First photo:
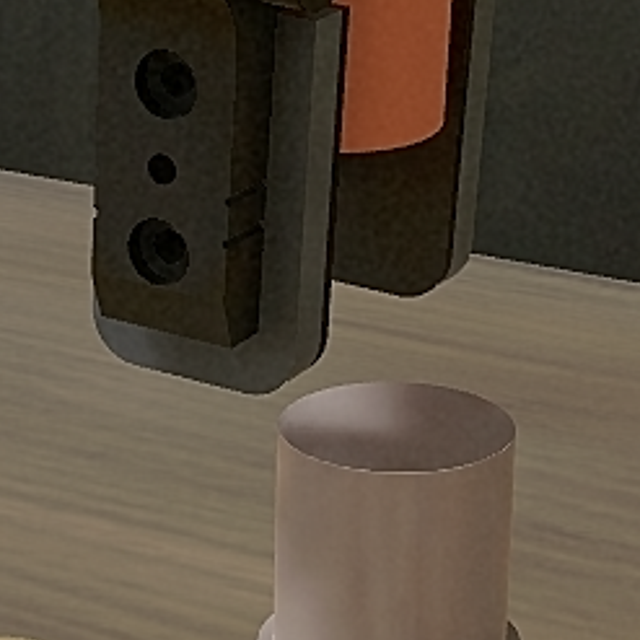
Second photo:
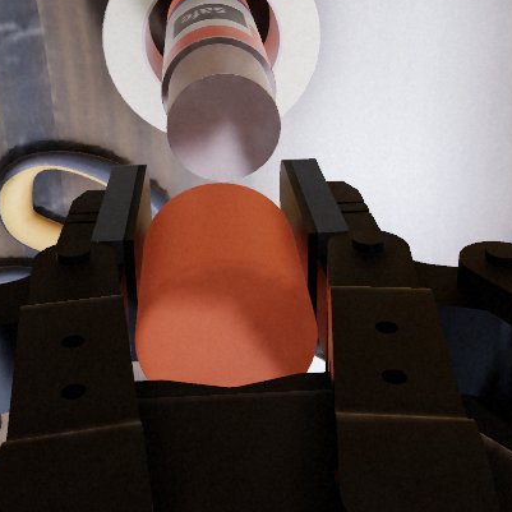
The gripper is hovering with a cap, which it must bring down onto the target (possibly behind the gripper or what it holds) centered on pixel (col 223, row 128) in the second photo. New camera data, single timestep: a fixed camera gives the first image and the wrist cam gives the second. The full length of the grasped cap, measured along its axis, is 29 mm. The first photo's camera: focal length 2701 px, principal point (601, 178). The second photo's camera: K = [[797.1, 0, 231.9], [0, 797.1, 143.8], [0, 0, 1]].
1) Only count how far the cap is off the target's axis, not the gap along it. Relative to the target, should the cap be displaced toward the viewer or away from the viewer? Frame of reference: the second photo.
Toward the viewer
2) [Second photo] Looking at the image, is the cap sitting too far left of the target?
Yes
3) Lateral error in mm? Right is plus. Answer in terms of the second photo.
-3 mm
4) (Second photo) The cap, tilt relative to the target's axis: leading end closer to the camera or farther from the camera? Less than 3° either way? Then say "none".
none
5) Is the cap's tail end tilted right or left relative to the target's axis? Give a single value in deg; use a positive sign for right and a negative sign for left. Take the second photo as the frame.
0
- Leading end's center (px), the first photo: (307, 112)
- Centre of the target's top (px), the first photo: (397, 424)
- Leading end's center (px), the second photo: (219, 252)
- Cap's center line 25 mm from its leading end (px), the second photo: (225, 330)
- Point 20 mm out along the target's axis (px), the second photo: (229, 166)
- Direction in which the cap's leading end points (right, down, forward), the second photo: [-0.05, -0.34, 0.94]
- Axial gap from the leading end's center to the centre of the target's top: 30 mm
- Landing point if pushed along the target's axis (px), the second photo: (213, 182)
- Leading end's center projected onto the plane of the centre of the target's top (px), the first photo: (301, 394)
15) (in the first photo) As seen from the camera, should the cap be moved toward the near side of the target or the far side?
near
